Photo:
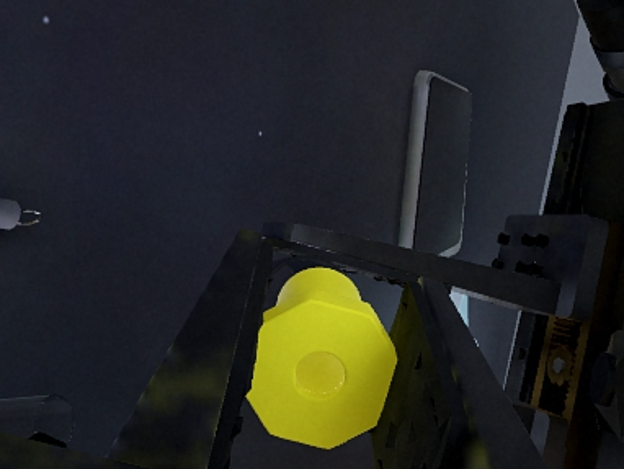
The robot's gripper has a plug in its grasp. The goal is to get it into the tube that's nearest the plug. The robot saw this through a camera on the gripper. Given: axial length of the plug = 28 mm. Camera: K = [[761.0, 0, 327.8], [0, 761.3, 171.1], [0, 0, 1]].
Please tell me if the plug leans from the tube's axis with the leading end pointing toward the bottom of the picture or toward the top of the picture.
Up

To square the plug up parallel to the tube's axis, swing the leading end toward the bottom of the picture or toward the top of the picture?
Down

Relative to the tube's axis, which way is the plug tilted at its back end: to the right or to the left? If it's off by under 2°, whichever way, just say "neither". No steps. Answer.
Left

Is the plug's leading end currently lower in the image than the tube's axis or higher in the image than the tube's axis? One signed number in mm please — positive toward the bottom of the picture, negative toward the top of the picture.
0.6

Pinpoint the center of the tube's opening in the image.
(307,302)

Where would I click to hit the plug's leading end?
(319,307)

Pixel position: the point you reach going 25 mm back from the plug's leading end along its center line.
(319,366)

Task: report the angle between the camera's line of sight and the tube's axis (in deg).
6°

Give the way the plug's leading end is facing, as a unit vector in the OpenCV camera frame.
[-0.02, -0.20, 0.98]

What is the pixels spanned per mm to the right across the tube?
5.1

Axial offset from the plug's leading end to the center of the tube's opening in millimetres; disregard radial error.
Hard to tell from nearly end-on: probably 2 to 18 mm. A look from the side would settle it.

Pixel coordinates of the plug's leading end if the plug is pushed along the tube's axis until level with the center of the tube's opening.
(316,305)
